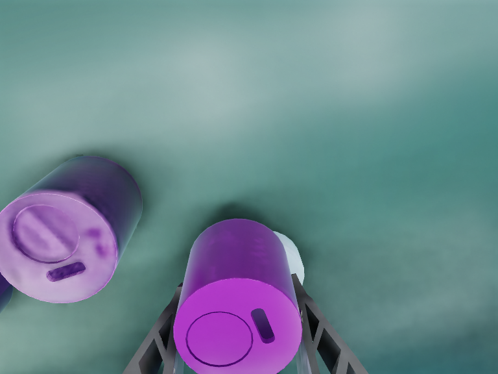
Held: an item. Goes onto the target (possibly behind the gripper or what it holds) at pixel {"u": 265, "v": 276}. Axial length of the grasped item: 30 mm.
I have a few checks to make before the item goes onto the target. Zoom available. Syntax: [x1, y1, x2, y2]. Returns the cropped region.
[120, 134, 360, 374]
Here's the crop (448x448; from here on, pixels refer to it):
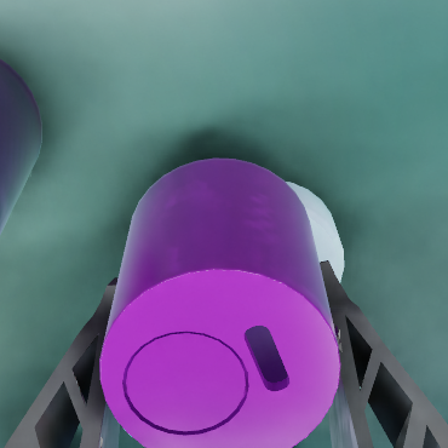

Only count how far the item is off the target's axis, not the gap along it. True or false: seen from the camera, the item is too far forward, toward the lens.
True

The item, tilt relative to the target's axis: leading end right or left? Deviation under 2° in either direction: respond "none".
none

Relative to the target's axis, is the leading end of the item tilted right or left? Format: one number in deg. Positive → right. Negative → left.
+1.4

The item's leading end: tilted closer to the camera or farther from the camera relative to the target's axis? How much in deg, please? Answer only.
farther, 0.6°

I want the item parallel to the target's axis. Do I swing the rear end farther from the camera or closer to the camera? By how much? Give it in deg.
farther, 0.6°

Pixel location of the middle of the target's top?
(272,267)

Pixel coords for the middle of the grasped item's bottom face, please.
(220,240)

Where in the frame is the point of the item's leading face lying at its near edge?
(210,157)

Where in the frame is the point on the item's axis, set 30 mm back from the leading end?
(220,373)

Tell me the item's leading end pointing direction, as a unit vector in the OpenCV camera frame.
[-0.02, -0.33, 0.94]

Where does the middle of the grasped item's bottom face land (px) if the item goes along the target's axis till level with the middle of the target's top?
(220,231)
